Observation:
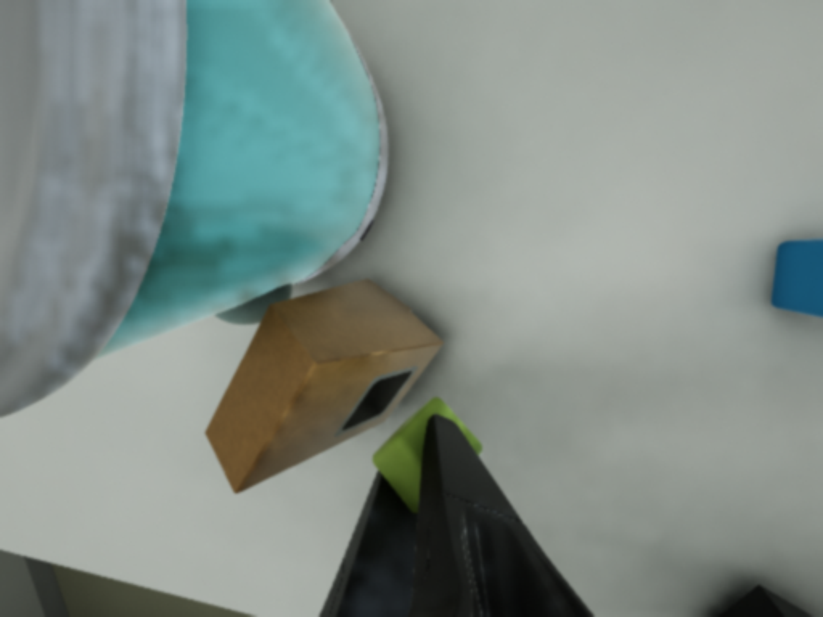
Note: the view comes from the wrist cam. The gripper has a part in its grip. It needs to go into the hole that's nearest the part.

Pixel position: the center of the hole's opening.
(379, 399)
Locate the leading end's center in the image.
(403, 425)
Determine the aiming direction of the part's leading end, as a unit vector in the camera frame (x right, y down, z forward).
[-0.67, -0.71, 0.20]
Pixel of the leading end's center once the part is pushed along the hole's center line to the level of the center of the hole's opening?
(378, 396)
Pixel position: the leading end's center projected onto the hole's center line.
(403, 428)
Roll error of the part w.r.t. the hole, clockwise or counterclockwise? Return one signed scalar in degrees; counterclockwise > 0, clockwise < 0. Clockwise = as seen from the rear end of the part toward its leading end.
23
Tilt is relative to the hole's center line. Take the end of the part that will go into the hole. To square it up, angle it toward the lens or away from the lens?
Away from the lens
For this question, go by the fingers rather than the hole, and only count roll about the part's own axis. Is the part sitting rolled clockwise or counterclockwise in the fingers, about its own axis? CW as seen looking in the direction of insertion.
Counterclockwise
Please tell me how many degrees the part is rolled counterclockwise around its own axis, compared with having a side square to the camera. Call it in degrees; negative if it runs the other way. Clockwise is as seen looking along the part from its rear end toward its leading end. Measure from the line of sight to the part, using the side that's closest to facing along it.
-31
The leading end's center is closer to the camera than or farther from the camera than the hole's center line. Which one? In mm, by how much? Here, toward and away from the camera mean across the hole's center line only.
Unclear from this view: probably between 8.0 mm closer and 2.0 mm farther. I'd look again from closer, or from another side.
